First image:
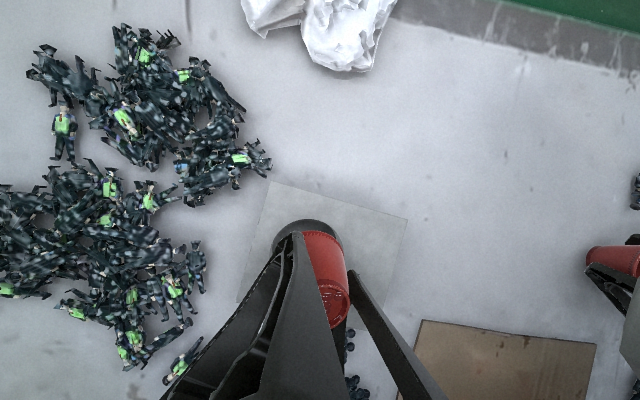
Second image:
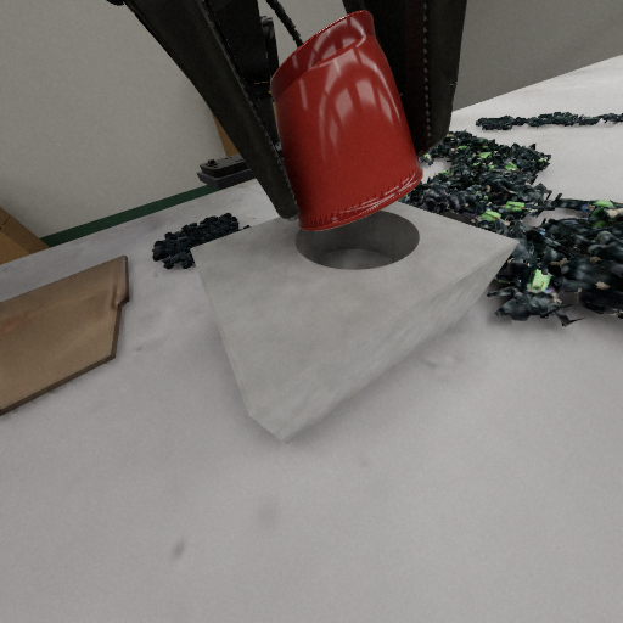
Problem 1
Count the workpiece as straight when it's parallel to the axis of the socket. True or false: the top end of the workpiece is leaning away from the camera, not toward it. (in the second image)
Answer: True
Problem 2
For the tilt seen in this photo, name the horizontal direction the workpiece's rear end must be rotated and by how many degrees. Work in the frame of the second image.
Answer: Right, 18°
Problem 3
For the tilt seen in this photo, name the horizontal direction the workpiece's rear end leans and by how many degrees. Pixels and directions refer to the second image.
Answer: Left, 18°
